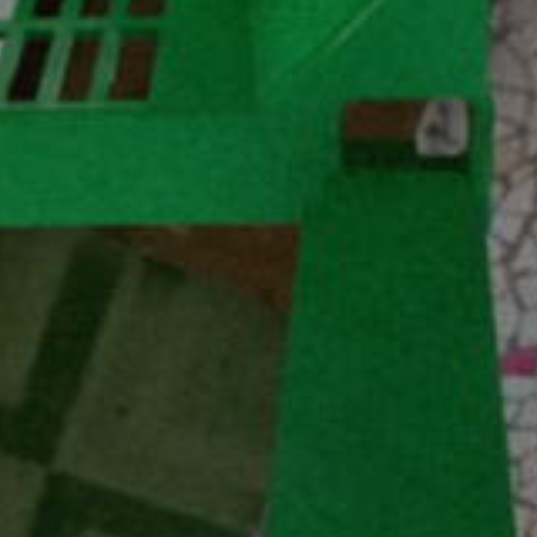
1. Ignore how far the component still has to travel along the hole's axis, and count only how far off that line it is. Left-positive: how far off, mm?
2 mm
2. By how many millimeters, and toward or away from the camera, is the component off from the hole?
4 mm away from the camera.
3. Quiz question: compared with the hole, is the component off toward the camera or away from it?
Away from it
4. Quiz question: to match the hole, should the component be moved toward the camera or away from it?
Toward it
